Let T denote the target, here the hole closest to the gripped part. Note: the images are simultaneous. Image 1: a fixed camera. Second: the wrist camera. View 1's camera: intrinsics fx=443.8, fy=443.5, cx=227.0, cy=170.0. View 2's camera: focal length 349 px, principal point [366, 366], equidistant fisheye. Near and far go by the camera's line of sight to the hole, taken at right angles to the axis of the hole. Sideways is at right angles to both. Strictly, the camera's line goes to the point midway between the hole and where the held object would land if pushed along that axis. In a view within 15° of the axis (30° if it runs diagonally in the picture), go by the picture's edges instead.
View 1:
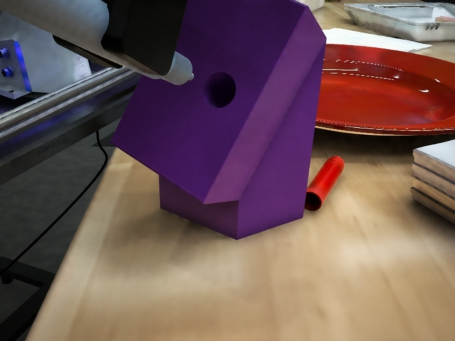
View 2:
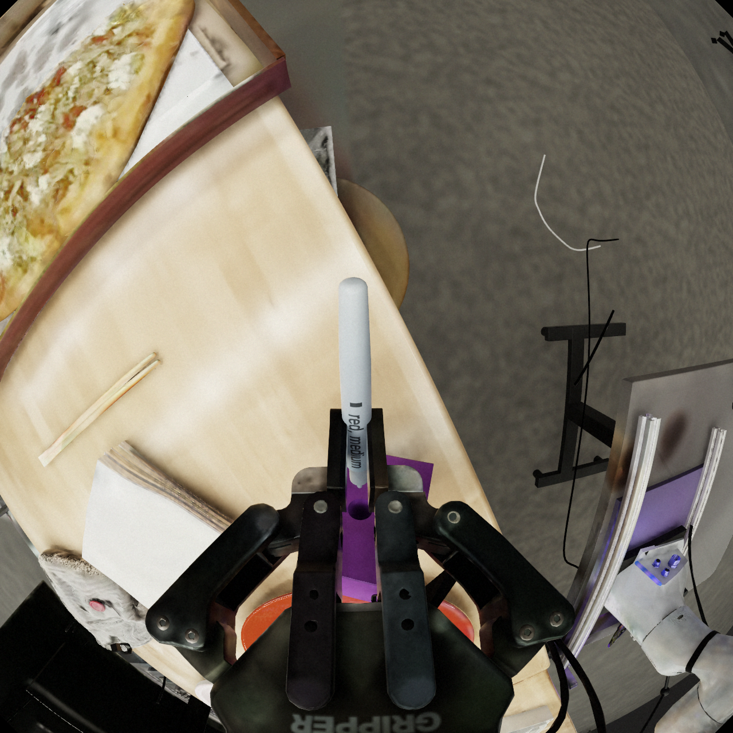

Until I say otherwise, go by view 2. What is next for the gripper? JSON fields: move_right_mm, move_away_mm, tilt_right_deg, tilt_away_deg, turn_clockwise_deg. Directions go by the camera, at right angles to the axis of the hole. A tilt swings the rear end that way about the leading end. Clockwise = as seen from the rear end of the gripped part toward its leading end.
{"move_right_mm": 0.1, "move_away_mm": -0.1, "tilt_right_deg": 1, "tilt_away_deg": 1, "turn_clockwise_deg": 0}
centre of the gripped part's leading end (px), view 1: [191, 77]
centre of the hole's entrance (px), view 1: [219, 89]
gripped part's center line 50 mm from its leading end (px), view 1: [97, 27]
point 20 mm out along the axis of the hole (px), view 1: [196, 79]
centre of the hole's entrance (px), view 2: [360, 509]
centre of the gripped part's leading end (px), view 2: [359, 486]
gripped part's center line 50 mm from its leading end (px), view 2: [357, 421]
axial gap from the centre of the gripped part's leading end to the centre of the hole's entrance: 24 mm
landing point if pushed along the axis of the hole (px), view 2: [360, 509]
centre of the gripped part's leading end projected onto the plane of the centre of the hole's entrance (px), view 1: [219, 90]
